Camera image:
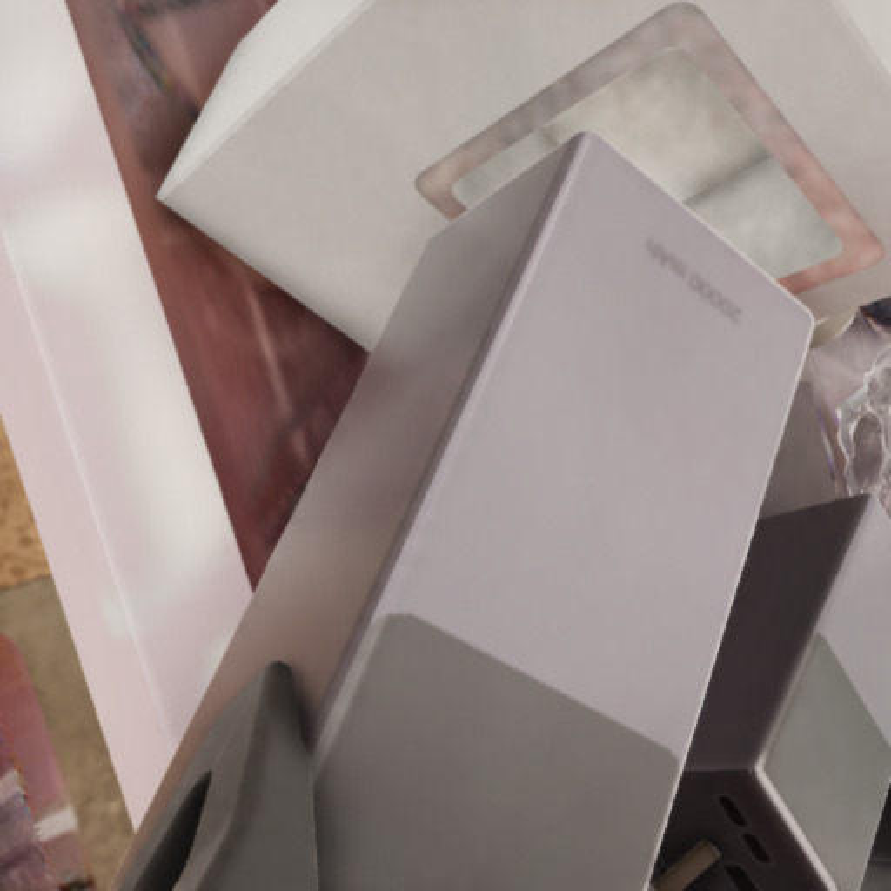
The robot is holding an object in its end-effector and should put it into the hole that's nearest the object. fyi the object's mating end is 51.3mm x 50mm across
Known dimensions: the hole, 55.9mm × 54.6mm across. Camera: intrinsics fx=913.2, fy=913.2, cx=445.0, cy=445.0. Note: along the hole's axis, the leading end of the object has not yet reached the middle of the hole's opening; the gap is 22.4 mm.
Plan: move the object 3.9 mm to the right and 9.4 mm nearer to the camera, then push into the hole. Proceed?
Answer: No. That move goes the wrong way. Swing the object's rear end 10 degrees to the right and 8 degrees nearer to the camera, pivoting on its leading end. Roll it 10 degrees clockwise, as seen from its rear end. Shift the object 3.9 mm to the right and 9.4 mm further from the camera. Then slide it straight in.

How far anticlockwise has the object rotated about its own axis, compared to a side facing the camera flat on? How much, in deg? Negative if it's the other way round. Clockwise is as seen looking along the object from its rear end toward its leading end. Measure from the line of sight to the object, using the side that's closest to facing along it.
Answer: -28
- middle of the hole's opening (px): (641, 219)
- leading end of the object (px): (610, 270)
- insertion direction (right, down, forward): [0.23, -0.84, 0.49]
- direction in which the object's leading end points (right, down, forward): [0.38, -0.86, 0.34]
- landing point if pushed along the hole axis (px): (627, 179)
